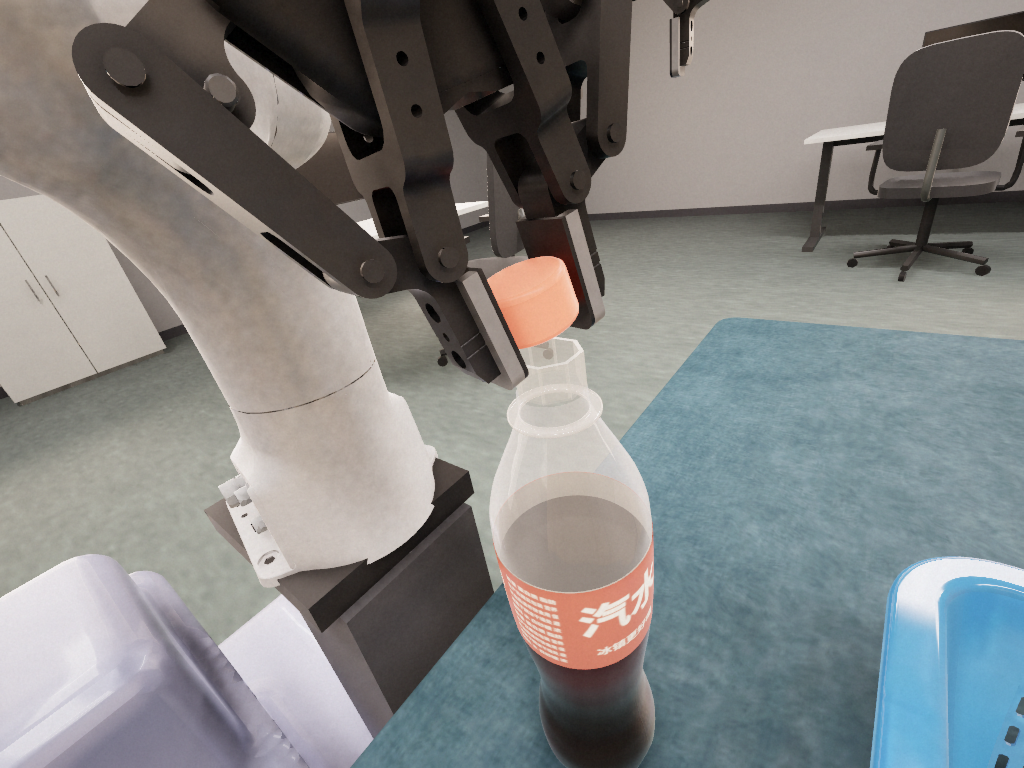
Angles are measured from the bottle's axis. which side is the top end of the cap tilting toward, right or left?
left
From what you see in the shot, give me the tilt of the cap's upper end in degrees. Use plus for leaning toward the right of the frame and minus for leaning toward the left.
-13°
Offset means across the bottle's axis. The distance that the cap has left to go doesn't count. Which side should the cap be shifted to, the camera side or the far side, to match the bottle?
The camera side, 2.9 mm.
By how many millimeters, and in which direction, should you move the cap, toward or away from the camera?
2.9 mm toward the camera
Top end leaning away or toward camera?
toward
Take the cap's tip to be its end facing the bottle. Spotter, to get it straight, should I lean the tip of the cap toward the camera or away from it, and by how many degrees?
Toward the camera, 5°
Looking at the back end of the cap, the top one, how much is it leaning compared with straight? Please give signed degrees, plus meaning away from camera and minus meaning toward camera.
-5°
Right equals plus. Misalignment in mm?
-2.1 mm
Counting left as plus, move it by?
-2.1 mm
